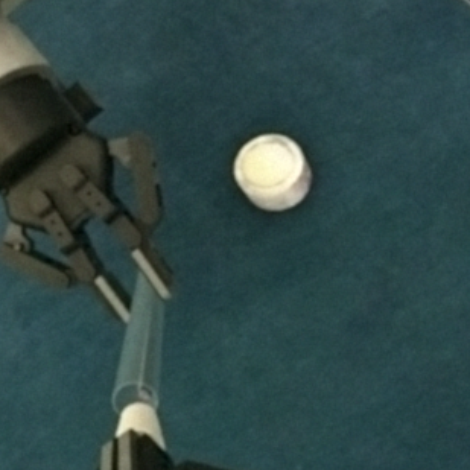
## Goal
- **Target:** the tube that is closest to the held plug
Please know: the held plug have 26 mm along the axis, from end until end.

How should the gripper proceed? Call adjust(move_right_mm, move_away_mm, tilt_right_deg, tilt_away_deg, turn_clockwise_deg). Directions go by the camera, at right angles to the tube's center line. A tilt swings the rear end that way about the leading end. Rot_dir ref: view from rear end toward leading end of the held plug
adjust(-2.7, 0.0, -4, 1, 0)

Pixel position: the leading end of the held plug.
(139, 417)

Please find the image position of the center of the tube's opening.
(135, 402)

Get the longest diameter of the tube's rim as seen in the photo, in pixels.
41

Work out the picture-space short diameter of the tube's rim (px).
35

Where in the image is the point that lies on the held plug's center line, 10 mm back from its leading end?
(139, 430)

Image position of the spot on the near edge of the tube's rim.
(137, 384)

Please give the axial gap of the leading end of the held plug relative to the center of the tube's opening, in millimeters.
13

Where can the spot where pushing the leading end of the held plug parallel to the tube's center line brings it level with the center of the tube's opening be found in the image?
(140, 402)
